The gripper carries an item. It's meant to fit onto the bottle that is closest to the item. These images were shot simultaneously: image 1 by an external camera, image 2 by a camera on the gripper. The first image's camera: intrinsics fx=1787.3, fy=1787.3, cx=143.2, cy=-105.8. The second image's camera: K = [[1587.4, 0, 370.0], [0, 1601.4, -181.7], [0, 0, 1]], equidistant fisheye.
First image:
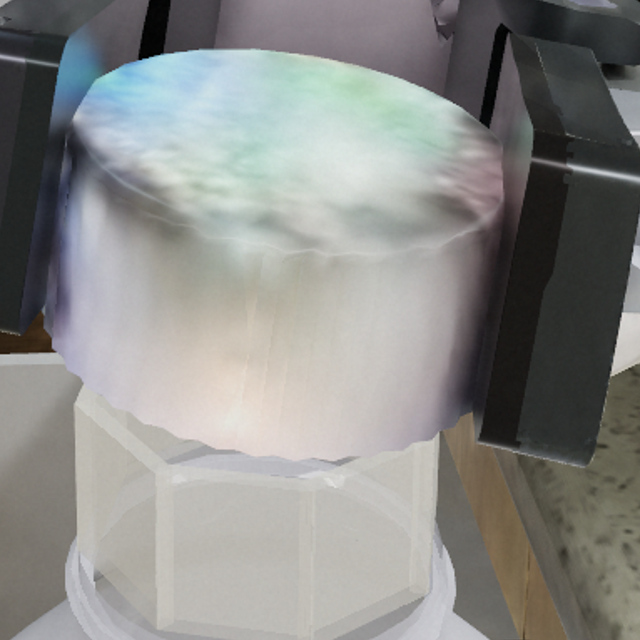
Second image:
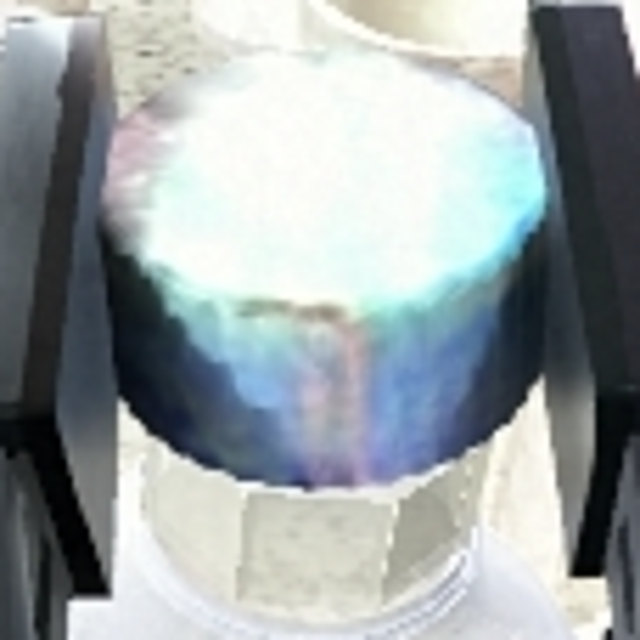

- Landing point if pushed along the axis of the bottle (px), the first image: (264,380)

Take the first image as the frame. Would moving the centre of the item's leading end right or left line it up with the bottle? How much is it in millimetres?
0 mm

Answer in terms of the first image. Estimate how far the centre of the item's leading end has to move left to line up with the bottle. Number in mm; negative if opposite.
0

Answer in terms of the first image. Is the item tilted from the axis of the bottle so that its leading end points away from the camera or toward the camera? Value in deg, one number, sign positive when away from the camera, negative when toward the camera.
2
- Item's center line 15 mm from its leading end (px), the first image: (290,146)

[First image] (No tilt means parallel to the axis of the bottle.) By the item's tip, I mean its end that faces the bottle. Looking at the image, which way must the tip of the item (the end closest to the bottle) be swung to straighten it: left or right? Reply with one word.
right

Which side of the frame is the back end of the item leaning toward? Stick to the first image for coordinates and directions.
Right
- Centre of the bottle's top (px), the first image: (260,383)
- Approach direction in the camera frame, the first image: [0.01, 0.96, 0.27]
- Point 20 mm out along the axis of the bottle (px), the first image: (262,137)
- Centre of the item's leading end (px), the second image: (325,335)
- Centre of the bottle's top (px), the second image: (323,374)
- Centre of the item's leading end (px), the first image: (264,327)
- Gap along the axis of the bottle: 5 mm
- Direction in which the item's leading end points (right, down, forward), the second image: [0.01, 0.93, 0.37]
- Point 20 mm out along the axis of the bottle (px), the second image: (350,166)
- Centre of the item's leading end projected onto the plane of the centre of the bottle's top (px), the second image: (319,378)

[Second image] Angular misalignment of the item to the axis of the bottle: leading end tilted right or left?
Right
